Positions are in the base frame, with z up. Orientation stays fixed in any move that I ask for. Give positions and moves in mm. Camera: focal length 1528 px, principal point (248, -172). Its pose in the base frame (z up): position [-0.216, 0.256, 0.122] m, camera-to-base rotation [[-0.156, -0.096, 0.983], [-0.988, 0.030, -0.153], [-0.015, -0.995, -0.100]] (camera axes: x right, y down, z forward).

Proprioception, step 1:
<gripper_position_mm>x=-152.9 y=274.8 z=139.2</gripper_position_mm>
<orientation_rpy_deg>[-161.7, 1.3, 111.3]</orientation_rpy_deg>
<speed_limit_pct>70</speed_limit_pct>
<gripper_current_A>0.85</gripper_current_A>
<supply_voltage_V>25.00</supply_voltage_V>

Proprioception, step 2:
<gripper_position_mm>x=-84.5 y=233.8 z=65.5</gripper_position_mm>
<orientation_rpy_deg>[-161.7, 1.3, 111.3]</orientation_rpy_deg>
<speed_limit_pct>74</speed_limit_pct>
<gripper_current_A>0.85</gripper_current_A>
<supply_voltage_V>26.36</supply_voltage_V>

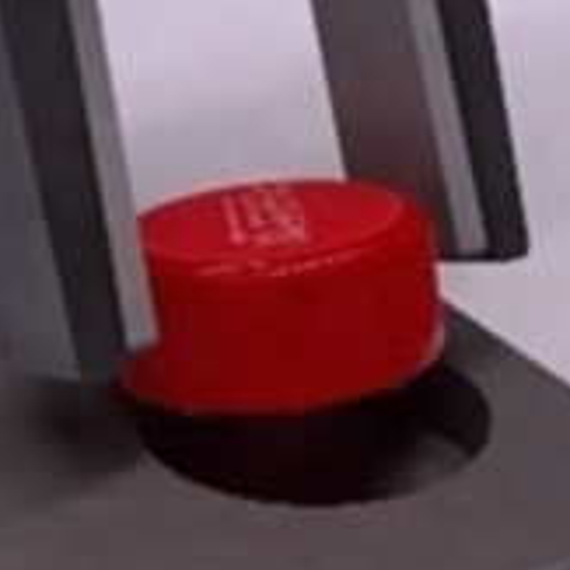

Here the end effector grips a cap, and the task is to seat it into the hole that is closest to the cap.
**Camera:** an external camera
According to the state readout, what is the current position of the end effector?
x=-84.5 y=233.8 z=65.5
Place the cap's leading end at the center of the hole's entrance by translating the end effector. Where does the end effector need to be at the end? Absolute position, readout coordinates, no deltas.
x=-88.2 y=231.5 z=61.6
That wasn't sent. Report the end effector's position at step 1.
x=-152.9 y=274.8 z=139.2
